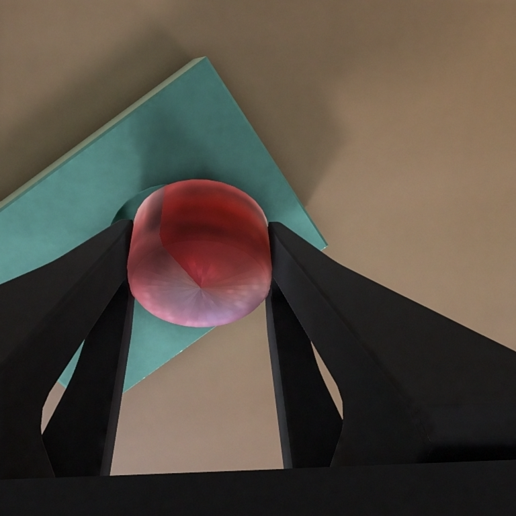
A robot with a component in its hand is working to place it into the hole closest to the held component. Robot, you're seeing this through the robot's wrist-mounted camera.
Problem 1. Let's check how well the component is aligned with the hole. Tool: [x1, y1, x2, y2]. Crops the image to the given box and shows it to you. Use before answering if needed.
[30, 70, 330, 370]
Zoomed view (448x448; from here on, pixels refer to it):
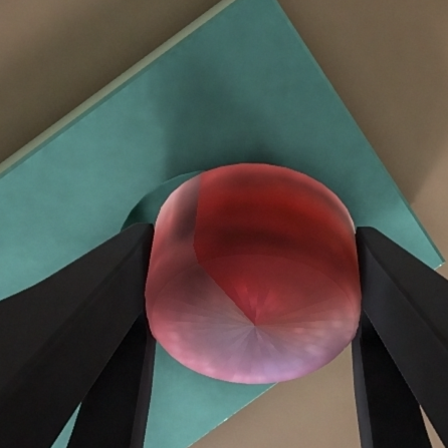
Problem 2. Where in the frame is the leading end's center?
(257, 243)
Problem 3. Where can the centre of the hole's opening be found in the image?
(216, 266)
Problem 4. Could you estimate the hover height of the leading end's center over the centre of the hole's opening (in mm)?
8 mm
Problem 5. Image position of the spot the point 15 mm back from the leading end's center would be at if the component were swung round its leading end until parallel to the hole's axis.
(269, 275)
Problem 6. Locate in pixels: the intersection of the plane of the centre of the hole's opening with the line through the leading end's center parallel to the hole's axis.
(251, 229)
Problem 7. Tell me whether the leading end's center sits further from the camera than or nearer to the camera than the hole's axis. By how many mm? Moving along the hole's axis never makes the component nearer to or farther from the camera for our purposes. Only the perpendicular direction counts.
nearer, 5 mm
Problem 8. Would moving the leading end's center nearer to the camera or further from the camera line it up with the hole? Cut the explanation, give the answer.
further
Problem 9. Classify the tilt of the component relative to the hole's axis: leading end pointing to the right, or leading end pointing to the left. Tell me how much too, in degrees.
right, 13°
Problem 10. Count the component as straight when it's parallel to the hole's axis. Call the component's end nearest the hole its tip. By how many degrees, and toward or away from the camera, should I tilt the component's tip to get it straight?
24 degrees, away from the camera.
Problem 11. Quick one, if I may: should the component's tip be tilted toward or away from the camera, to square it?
Away
